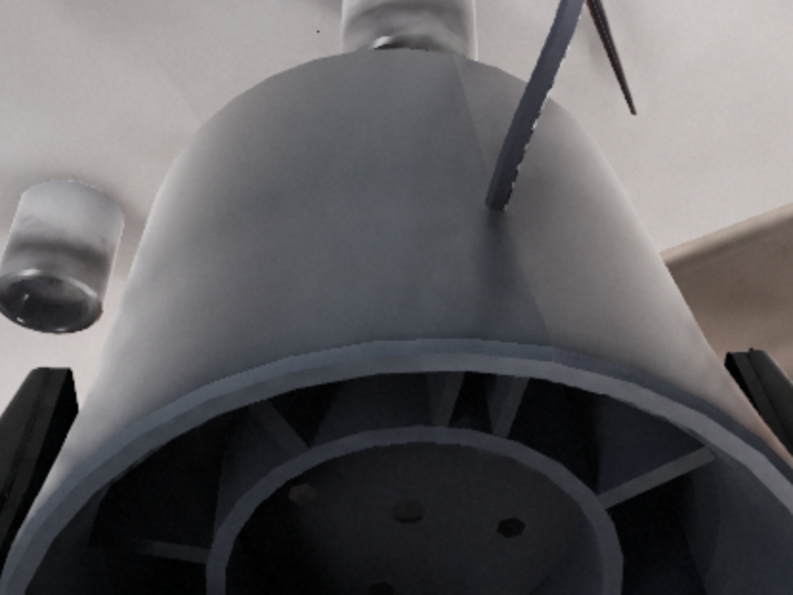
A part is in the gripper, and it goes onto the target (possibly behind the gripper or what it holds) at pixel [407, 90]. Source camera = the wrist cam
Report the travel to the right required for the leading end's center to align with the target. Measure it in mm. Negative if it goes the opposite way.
2
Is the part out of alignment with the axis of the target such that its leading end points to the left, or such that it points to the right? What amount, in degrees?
left, 3°
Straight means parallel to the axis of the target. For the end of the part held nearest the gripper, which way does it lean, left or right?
right
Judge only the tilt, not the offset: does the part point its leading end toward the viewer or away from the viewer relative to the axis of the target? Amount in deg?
away, 21°
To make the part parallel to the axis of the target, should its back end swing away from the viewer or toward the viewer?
away
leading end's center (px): (388, 273)
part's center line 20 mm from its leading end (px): (398, 395)
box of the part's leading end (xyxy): [146, 47, 630, 459]
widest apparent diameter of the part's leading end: 486 px
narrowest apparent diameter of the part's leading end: 410 px
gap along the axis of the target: 28 mm
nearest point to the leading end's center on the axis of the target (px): (406, 271)
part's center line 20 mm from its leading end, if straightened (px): (385, 445)
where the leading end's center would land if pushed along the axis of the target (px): (392, 93)
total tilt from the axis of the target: 21°
